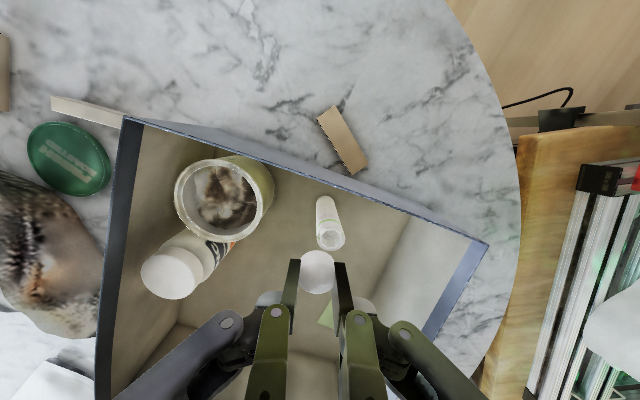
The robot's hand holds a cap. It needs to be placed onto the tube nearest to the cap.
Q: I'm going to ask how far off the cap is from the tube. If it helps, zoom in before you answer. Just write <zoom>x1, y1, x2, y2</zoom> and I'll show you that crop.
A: <zoom>250, 190, 350, 290</zoom>
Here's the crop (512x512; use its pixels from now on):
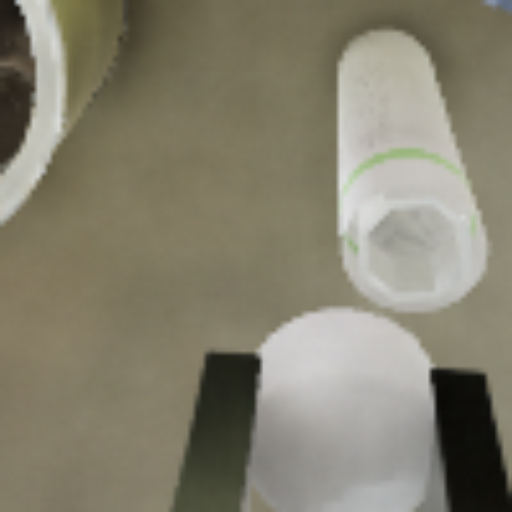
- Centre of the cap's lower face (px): (341, 387)
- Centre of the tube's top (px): (414, 250)
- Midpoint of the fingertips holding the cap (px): (341, 421)
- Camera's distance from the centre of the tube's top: 16.8 cm
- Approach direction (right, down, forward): [-0.02, -0.29, 0.96]
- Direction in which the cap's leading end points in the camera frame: [-0.03, -0.27, 0.96]
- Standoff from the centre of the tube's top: 32.2 mm
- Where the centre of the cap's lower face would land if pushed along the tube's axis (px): (341, 268)
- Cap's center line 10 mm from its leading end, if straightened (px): (342, 436)
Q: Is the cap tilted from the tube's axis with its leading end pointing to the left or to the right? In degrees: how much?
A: 1 deg left
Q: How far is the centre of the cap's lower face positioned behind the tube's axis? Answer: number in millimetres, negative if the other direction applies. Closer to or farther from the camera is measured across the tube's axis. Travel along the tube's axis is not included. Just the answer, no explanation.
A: +2.3
